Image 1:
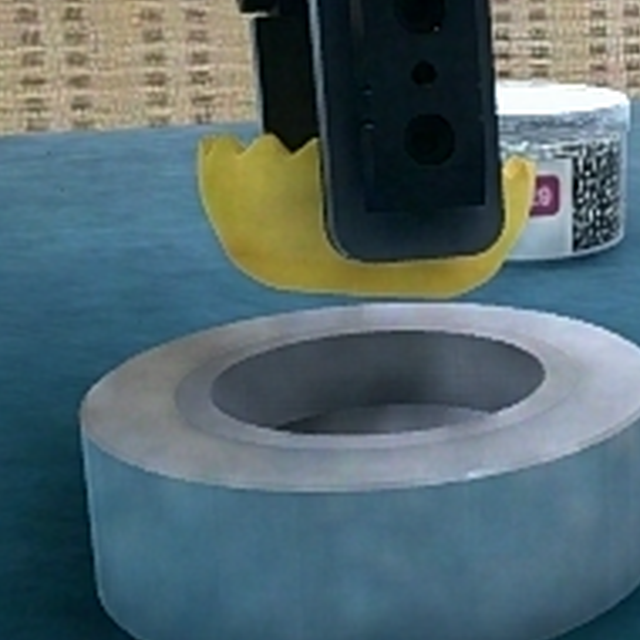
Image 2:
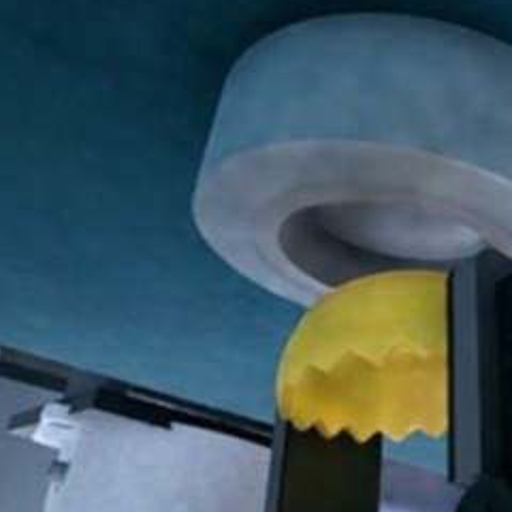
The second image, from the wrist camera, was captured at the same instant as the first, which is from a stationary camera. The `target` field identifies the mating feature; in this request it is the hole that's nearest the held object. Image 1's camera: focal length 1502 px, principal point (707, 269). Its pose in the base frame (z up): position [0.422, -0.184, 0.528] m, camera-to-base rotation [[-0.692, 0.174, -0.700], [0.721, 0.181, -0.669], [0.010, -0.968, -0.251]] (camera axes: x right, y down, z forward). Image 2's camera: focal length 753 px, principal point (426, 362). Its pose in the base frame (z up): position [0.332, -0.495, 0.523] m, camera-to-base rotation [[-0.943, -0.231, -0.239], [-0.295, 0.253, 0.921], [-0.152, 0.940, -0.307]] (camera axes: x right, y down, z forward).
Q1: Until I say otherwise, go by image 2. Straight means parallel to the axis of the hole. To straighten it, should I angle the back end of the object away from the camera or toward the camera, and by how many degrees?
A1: Away from the camera, 5 degrees

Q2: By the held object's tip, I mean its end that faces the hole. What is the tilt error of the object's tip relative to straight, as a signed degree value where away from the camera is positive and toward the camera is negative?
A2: +5°

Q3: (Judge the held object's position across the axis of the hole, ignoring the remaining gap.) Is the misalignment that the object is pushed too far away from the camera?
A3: No

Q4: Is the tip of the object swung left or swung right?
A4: It's swung left.

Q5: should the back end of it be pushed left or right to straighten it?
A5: left

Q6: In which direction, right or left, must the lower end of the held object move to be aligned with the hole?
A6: Left

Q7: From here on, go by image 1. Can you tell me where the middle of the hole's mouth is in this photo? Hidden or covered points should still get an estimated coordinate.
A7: (381, 377)

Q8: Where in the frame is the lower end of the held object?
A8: (363, 292)

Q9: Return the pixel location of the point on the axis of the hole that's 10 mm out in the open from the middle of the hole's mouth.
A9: (377, 310)

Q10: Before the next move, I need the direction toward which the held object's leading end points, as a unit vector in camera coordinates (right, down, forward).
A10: [-0.06, 1.00, 0.00]

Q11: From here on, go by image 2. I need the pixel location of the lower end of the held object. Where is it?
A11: (401, 303)

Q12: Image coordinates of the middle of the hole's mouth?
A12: (392, 262)

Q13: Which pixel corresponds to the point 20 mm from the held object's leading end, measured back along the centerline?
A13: (410, 403)

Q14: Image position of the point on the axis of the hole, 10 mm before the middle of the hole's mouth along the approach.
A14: (384, 307)

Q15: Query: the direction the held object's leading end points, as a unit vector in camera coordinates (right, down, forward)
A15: [-0.09, -0.92, 0.37]

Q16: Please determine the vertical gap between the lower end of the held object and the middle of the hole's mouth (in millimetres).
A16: 11 mm

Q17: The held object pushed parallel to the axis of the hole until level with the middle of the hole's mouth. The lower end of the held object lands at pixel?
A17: (410, 252)

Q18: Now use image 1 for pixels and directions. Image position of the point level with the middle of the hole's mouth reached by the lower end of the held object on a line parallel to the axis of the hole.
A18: (366, 364)

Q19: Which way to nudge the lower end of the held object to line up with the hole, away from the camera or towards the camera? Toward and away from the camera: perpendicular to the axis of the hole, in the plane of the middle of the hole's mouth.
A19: Towards

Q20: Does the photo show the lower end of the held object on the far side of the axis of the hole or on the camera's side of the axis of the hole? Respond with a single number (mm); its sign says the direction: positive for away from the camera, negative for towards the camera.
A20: 7
